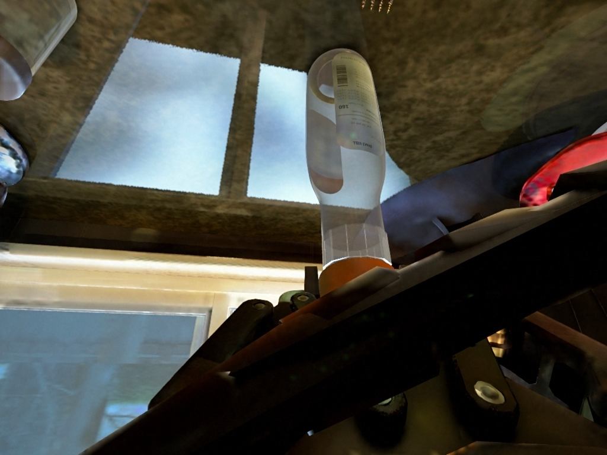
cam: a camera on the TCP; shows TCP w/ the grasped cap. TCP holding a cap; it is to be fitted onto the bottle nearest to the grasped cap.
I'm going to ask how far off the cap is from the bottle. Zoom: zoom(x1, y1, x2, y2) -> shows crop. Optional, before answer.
zoom(300, 220, 420, 340)
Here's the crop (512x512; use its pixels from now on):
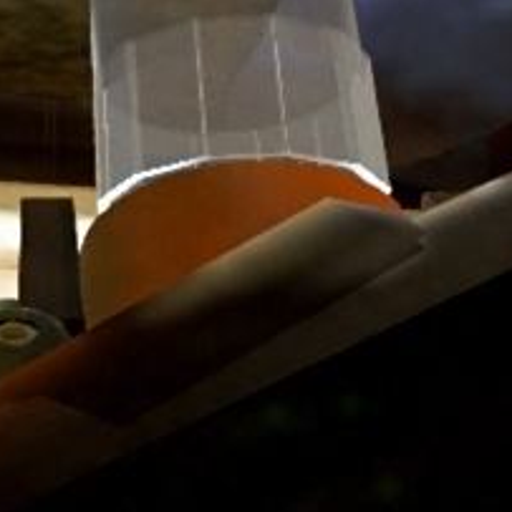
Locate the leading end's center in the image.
(241, 247)
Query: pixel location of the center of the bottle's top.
(240, 209)
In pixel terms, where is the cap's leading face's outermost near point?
(231, 160)
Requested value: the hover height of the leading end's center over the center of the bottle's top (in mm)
5.6
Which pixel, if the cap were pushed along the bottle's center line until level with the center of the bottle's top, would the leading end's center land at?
(237, 209)
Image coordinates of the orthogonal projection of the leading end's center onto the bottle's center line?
(243, 247)
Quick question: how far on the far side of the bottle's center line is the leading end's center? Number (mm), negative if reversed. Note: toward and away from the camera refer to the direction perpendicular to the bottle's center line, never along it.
0.0
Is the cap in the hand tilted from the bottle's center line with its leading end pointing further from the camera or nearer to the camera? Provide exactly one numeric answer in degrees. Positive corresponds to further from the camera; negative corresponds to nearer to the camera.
+10
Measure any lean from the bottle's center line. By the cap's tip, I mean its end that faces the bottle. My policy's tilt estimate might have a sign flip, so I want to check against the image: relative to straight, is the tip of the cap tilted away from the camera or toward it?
The tip is tilted away from the camera.
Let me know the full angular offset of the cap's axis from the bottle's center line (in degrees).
10
